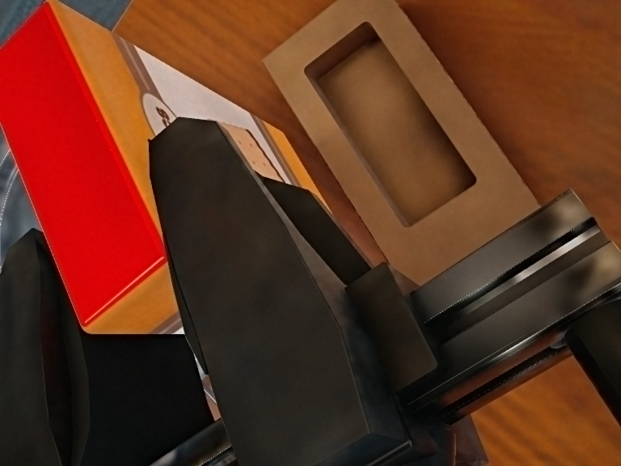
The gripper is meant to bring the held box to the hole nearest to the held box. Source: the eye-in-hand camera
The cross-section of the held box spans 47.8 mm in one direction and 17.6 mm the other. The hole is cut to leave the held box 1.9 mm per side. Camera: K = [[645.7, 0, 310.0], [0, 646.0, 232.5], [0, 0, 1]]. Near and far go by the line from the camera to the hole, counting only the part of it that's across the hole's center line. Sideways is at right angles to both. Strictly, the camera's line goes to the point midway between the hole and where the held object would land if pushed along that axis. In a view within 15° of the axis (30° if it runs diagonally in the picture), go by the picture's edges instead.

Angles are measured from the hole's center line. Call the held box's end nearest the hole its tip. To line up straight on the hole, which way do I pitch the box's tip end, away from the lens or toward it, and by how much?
Away from the lens, 8.9°
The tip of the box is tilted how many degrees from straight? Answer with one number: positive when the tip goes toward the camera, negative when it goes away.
+8.9°
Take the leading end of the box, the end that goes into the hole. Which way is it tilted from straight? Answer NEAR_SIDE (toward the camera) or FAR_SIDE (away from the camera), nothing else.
NEAR_SIDE
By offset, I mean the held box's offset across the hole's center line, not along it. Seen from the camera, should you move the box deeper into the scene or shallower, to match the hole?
Shallower
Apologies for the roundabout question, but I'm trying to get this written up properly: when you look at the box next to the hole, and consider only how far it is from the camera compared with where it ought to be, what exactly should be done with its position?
Move it closer to the camera
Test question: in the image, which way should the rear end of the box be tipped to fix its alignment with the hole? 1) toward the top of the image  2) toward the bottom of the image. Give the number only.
2
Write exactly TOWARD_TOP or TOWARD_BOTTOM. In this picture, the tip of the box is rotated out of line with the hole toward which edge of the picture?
TOWARD_BOTTOM
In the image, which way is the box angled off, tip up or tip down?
Tip down
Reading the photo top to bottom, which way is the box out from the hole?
Toward the bottom
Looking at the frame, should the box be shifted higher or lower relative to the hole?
Higher
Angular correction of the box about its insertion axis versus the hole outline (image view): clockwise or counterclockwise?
clockwise
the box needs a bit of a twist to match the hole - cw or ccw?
cw
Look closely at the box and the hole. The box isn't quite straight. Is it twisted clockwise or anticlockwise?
anticlockwise
